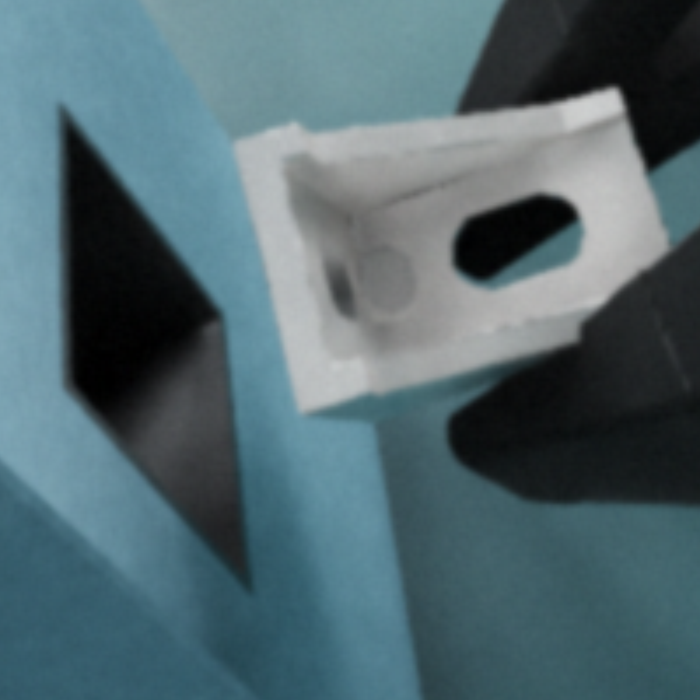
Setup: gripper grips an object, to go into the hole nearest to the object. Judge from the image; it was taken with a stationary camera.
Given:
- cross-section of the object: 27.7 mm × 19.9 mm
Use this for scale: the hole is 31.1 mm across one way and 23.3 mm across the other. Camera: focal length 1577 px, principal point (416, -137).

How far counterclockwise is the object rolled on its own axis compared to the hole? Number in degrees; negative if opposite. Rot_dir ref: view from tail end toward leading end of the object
27

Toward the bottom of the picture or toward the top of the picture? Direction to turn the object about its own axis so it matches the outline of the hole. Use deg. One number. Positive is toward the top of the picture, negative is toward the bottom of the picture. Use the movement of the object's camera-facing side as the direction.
27

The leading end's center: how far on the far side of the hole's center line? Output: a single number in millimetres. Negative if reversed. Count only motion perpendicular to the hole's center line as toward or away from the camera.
0

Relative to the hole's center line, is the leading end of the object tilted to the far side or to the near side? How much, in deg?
Near side, 2°

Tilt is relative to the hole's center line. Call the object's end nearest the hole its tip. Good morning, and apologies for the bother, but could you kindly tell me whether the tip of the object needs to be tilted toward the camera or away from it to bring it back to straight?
Away

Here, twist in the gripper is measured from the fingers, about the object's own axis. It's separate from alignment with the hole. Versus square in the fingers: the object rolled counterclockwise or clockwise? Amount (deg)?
Counterclockwise, 26°
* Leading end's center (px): (305, 291)
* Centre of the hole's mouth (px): (157, 348)
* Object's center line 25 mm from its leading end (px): (622, 189)
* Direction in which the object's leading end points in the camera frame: [-0.95, 0.31, 0.03]
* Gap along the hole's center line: 12 mm
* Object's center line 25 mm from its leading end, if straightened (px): (621, 186)
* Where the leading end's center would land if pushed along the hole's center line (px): (155, 341)
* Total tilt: 2°
